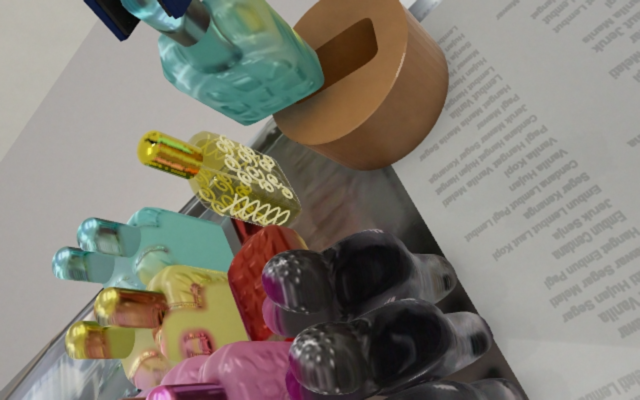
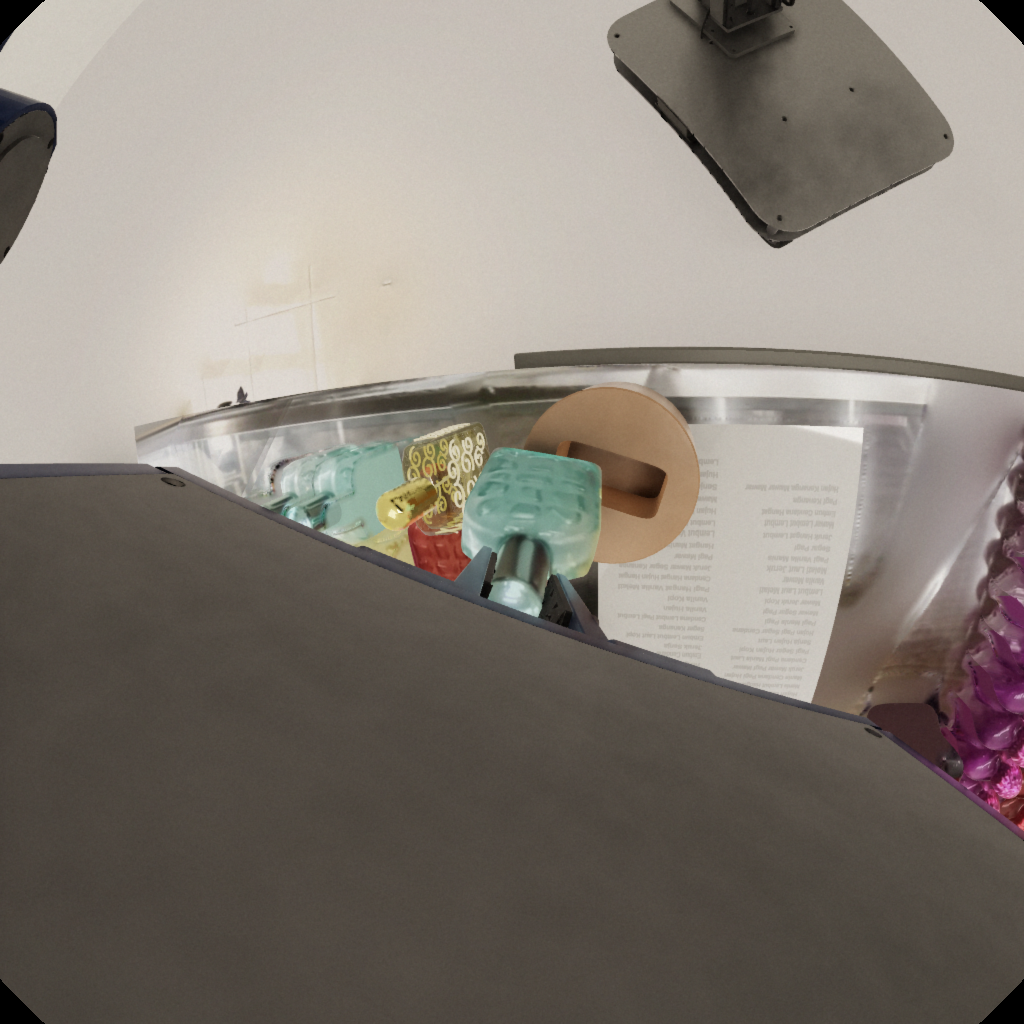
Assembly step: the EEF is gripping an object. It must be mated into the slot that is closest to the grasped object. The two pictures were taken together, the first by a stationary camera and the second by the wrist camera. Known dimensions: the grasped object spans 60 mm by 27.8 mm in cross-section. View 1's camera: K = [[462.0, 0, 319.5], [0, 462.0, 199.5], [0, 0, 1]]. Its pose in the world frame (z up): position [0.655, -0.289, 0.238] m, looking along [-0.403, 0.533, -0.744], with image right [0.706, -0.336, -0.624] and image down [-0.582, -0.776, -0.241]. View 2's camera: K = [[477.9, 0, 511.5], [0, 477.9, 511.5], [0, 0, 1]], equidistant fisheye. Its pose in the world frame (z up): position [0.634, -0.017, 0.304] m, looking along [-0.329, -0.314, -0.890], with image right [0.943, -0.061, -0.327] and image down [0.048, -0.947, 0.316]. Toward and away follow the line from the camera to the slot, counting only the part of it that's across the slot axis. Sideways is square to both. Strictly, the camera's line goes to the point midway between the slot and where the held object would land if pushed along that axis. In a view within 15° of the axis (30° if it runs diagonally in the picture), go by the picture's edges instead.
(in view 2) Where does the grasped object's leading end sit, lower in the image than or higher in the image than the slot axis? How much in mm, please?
higher, 1.4 mm

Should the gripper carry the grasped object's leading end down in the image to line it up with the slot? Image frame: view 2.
yes

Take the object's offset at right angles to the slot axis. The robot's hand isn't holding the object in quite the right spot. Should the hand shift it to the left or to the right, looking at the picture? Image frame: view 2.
It should shift it to the right.

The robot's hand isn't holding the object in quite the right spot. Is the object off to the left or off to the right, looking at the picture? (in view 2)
It's off to the left.

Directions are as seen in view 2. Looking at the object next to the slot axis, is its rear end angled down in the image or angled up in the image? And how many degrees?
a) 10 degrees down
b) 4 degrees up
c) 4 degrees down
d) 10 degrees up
a

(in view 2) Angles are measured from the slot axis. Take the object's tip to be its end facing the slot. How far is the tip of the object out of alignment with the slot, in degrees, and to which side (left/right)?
9 degrees, left

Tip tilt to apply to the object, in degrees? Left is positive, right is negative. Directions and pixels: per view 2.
-9°

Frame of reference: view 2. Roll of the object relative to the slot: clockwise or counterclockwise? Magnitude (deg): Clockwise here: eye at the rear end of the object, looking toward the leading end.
counterclockwise, 4 degrees

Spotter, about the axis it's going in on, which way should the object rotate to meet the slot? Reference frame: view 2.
Clockwise
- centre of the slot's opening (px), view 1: (330, 62)
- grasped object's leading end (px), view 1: (279, 90)
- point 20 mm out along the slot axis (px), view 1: (308, 45)
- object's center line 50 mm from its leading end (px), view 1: (228, 52)
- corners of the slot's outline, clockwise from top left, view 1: (288, 68), (370, 12), (380, 55), (293, 108)
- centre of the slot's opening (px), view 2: (607, 479)
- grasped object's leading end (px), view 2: (544, 475)
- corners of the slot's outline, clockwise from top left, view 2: (560, 436), (671, 471), (653, 522), (547, 487)
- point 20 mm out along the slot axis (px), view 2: (602, 489)
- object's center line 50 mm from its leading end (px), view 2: (532, 522)
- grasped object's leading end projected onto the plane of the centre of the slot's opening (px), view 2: (549, 471)
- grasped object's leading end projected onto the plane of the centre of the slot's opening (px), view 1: (290, 96)
